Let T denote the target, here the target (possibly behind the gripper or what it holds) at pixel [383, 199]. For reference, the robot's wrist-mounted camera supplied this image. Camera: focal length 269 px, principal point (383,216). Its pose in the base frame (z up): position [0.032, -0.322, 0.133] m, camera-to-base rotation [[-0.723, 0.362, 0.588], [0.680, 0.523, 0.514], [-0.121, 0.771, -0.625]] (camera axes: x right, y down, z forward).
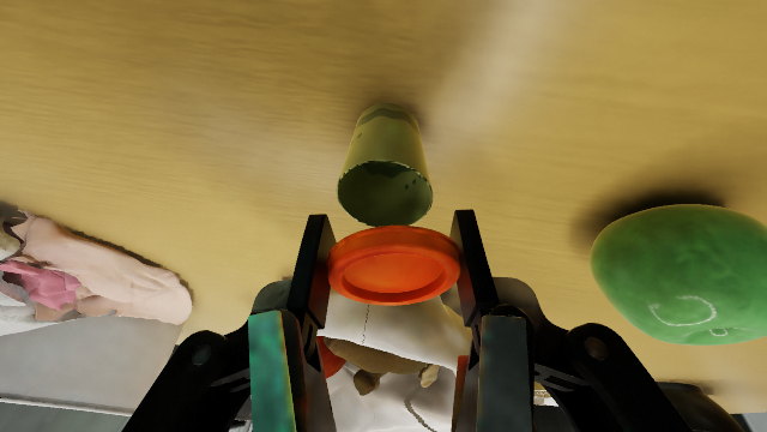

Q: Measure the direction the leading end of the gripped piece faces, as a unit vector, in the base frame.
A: [0.11, -0.09, -0.99]

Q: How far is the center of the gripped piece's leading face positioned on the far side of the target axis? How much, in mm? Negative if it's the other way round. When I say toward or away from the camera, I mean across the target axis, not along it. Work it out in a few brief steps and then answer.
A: Leading end at (393,263), target at (383,199)
Gap along the axis ≈ 30.8 mm
Pushed straight on, it lands at (399,205)
Its miss has a component of 3.4 px further from the camera
Scale that way ≈ 1.44 px/mm
Offset = 3.4 / 1.44 = 2.4 mm
So: 2.4

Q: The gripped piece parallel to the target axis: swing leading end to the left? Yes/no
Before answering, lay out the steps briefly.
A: Leading end at (393,263)
10 mm back along its center line: (394,287)
If it were straight, that would be at (390,287)
The difference has a component of 3.7 px to the right
At about 2.7 px/mm, that's 3.7 / 2.7 = 1.4 mm
Its tail end leans asin(1.4 / 10) = 8° that way, so its leading end points to the left
So: No

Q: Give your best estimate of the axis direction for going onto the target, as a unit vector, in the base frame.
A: [0.00, 0.00, -1.00]

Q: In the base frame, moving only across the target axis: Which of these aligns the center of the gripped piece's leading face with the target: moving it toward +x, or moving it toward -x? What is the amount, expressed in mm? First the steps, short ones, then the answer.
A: Move to the right ≈ -7.9 mm, along [-0.68, 0.73, 0.00]
Move further from the camera ≈ -2.3 mm, along [0.73, 0.68, 0.00]
x: -7.9 × -0.68 + -2.3 × 0.73 = 3.7 mm
So: 3.7 mm +x
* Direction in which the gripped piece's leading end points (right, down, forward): [-0.02, -0.77, 0.64]
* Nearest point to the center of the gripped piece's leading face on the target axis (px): (373,257)
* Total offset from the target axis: 8.3 mm
